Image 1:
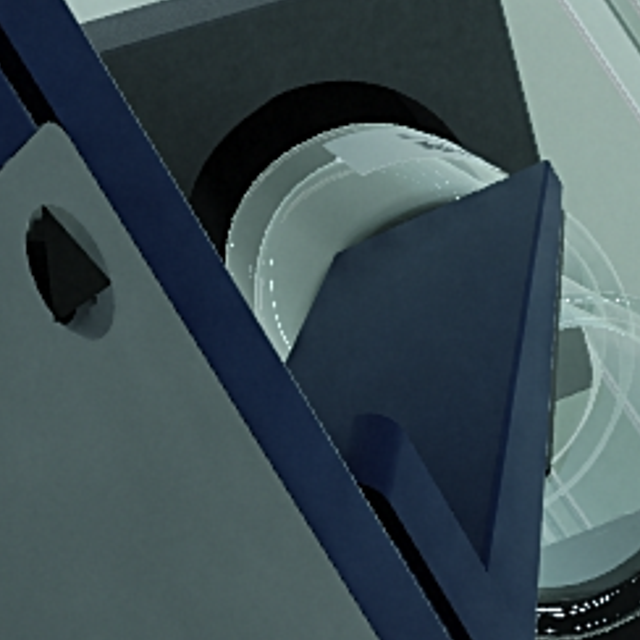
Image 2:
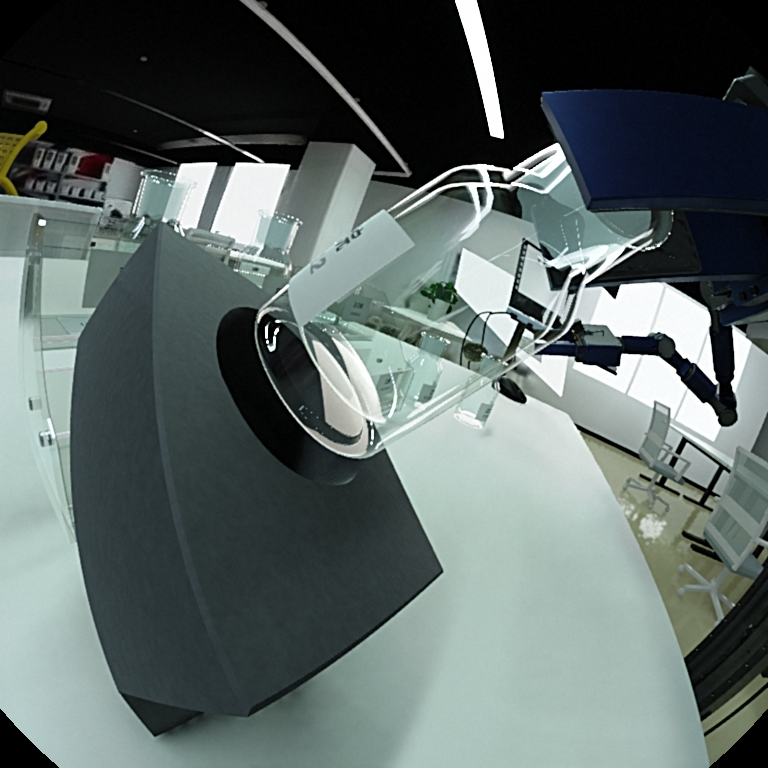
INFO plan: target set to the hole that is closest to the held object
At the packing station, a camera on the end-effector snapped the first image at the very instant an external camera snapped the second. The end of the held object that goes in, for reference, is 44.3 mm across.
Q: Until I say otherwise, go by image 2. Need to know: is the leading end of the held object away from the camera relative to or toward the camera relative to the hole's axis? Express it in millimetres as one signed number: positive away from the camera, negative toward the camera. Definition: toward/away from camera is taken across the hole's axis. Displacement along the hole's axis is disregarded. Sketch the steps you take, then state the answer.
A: Image 2: leading end at [317, 379], hole at [297, 390]
Image 1: leading end at [364, 259], hole at [338, 232]
Let g be the gap along the axis, d the offset away from image 2's camera, and s the offset downward in image 2
s ≈ 0.6 mm
In image 2 it looks 5.3 mm out along the axis: 0.9 g + 0.44 d = 5.3
In image 1 it looks 5.9 mm out along the axis: 0.31 g + 0.95 d + 0.09 s = 5.9
Solving: g = 3.4 mm, d = 5.0 mm
So: 5.0
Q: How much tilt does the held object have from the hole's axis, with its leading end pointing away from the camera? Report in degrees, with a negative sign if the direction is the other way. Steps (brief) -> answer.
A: If it were straight, the held object would be seen about 68° from end-on
It's seen about 68° from end-on
Its rear end leans 68 - 68 = 0°
So: 0
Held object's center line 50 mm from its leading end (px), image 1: [461, 355]
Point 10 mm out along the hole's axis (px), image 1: [352, 247]
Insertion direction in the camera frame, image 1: [-0.32, -0.09, 0.94]
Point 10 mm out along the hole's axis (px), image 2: [331, 366]
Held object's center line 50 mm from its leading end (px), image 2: [497, 258]
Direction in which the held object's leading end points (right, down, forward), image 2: [-0.82, 0.53, 0.23]
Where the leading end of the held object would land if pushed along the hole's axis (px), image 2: [306, 387]
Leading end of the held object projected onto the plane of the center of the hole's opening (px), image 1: [359, 254]
